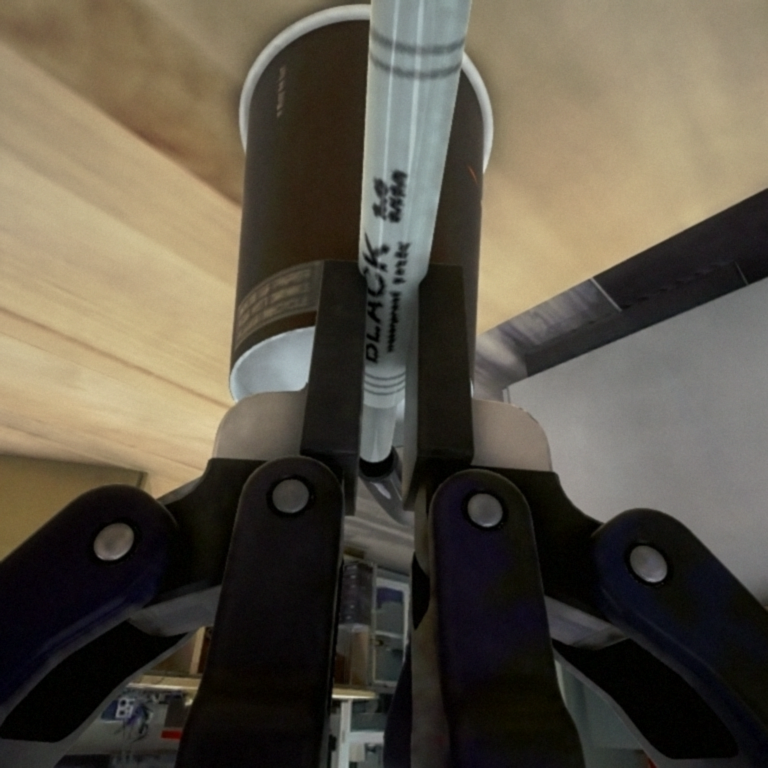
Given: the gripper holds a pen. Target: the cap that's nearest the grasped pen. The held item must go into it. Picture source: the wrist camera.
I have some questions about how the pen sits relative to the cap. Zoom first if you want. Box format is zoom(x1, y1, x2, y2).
zoom(290, 360, 450, 520)
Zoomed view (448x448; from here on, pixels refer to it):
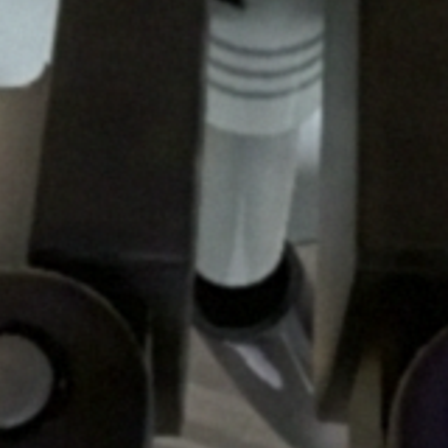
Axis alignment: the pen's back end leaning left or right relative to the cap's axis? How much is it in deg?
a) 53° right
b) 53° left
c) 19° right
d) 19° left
c
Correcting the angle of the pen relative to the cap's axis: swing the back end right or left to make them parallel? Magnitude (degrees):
19° left
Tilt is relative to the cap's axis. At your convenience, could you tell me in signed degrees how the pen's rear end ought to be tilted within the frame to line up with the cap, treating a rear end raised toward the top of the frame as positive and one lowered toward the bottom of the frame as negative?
-3°
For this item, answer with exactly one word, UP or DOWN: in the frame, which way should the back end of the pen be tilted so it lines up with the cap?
DOWN
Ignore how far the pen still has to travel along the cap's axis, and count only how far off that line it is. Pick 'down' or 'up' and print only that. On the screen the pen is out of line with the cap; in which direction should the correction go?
up
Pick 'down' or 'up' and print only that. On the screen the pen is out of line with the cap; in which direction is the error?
down
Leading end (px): (233, 242)
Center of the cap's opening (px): (239, 279)
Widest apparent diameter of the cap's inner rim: 106 px
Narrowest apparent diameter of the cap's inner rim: 91 px
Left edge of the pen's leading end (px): (184, 240)
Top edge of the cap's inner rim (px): (239, 232)
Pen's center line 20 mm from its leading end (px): (247, 119)
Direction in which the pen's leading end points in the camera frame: [-0.07, 0.59, 0.80]
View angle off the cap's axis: 30°
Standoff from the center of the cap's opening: 11 mm
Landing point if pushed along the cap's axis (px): (264, 293)
